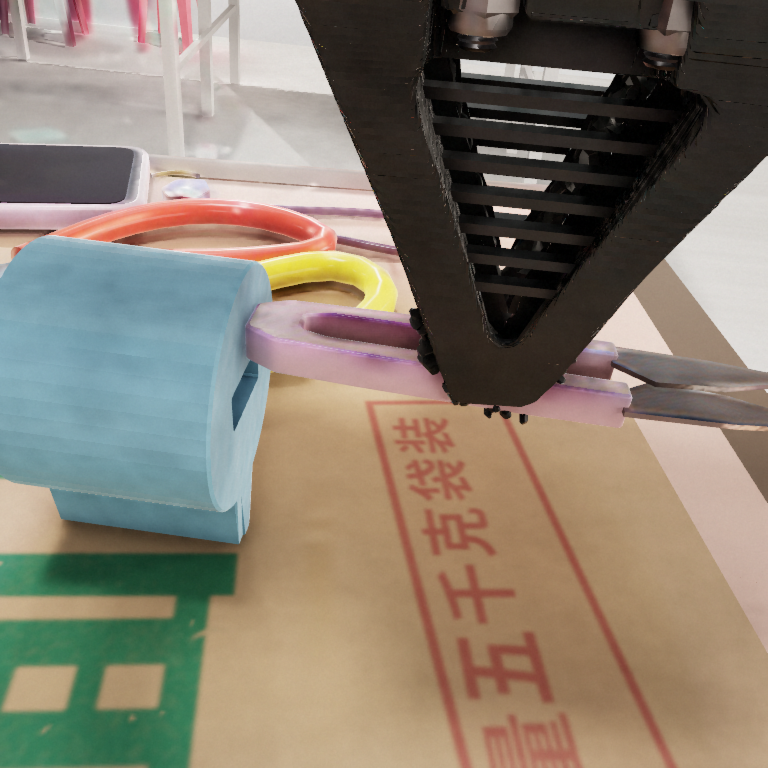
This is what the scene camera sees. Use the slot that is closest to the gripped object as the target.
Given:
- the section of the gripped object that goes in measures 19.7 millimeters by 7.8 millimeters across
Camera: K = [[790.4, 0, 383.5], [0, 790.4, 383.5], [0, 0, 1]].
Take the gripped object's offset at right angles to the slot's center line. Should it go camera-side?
No.
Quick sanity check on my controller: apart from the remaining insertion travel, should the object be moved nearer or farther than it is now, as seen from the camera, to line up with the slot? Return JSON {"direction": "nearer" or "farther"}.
{"direction": "farther"}
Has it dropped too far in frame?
No
